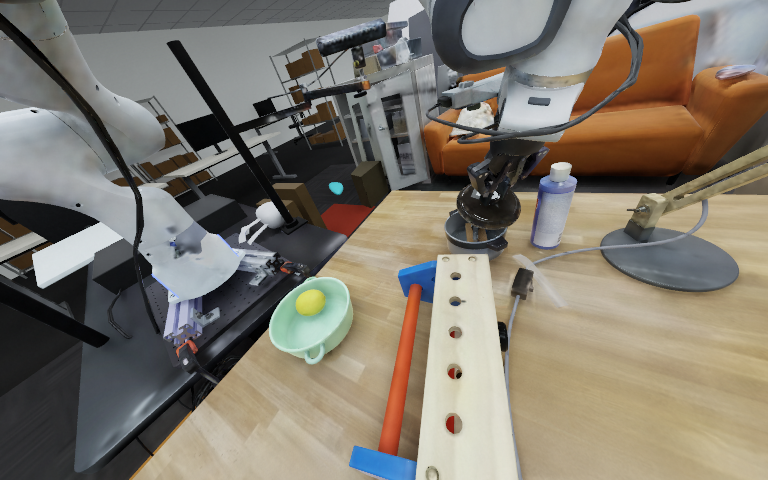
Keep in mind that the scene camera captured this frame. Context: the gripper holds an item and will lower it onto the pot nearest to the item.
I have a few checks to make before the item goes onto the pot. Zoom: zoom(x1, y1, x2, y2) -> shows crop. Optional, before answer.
zoom(410, 130, 570, 290)
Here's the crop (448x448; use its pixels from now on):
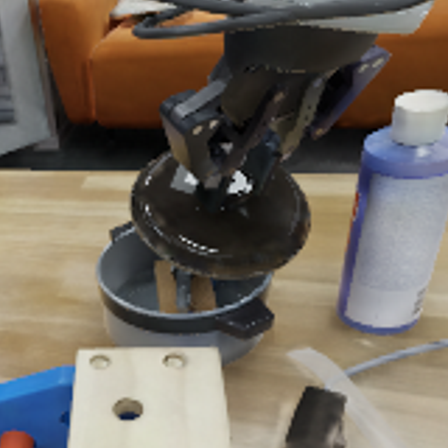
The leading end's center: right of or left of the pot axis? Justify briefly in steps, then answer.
Leading end at (216, 209), pot at (181, 261)
Gap along the axis ≈ 28.0 mm
Pushed straight on, it lands at (215, 240)
Its miss has a component of 34.5 px right
Scale that way ≈ 1.44 px/mm
Offset = 34.5 / 1.44 = 24.0 mm
Answer: Right
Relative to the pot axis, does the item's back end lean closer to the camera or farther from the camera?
Closer
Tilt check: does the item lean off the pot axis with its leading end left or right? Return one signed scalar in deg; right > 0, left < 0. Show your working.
Leading end at (216, 209)
10 mm back along its center line: (220, 200)
If it were straight, that would be at (216, 197)
The difference has a component of 3.8 px right
At about 1.52 px/mm, that's 3.8 / 1.52 = 2.5 mm
Its back end leans asin(2.5 / 10) = 14° that way, so its leading end points left
Answer: -14
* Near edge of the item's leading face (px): (209, 279)
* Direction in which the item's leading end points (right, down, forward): [0.10, 0.50, 0.86]
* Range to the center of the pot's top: 51.1 cm
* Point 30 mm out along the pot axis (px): (180, 228)
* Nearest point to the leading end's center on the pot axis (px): (180, 230)
